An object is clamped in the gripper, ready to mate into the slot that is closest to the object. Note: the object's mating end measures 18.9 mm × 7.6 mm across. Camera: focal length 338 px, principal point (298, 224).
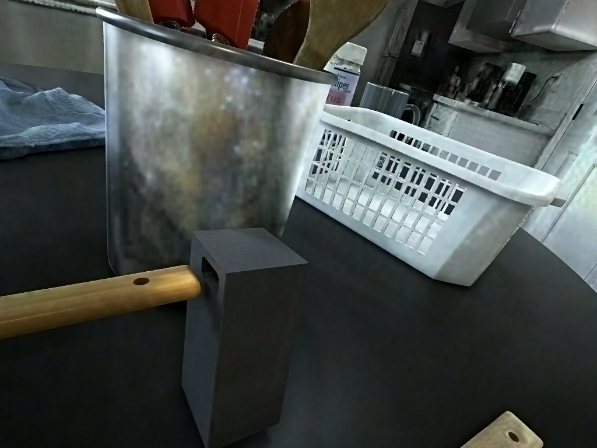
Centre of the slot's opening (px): (209, 275)
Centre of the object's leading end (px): (195, 279)
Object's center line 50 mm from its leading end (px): (43, 307)
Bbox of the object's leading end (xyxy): [188, 264, 202, 295]
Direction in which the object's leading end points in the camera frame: [0.84, -0.10, 0.54]
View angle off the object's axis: 75°
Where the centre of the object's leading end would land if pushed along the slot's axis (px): (204, 278)
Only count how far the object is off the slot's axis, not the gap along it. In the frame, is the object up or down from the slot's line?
It's down from the line in the frame.
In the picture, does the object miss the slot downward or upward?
It misses downward in the picture.
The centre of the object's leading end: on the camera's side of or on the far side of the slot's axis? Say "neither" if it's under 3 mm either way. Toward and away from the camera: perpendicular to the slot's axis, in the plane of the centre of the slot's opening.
Far side
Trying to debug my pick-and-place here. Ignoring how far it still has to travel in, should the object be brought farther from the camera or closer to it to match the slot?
Closer
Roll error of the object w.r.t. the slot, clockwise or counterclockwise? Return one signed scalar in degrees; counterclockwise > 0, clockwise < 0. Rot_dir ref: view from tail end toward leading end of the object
1
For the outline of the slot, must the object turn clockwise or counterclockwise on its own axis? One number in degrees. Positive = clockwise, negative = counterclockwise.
1
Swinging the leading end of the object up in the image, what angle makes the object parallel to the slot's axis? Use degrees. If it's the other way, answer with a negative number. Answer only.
-3
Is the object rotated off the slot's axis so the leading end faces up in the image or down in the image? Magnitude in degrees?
Up, 3°
